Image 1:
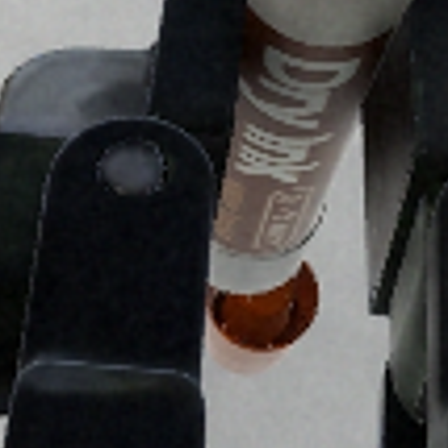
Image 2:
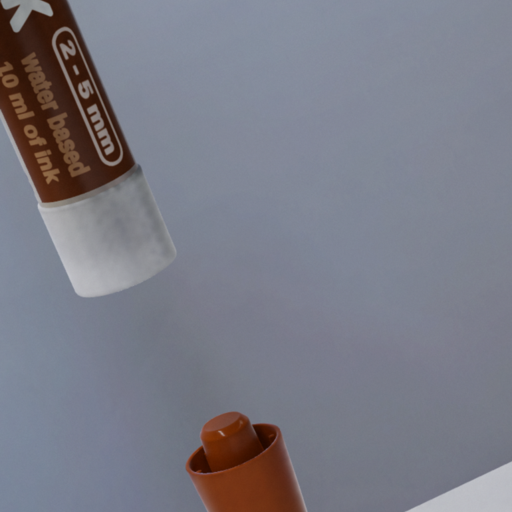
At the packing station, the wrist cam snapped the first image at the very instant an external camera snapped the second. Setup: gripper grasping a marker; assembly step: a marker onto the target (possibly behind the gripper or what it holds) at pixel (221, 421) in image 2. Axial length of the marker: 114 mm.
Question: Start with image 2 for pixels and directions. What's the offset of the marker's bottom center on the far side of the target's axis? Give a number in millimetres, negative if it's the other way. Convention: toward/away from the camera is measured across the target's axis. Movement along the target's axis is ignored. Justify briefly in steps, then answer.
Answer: Image 2: bottom at (126, 273), target at (221, 421)
Image 1: bottom at (244, 229), target at (266, 284)
Let g be the gap along the axis, d the offset away from image 2's camera, and s the offset to the right in image 2
s ≈ -4.9 mm
In image 2 it looks 28.9 mm out along the axis: 0.94 g + 0.35 d = 28.9
In image 1 it looks 5.6 mm out along the axis: 0.3 g + 0.95 d - 0.13 s = 5.6
Solving: g = 32.6 mm, d = -5.1 mm
=> -5.1
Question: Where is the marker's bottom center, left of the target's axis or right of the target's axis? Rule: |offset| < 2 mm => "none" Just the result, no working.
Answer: left
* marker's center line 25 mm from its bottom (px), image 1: (263, 167)
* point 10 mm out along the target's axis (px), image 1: (274, 265)
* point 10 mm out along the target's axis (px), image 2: (200, 371)
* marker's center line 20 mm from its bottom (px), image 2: (79, 163)
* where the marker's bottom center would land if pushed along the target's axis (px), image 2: (199, 441)
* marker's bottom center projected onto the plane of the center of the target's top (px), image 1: (223, 296)
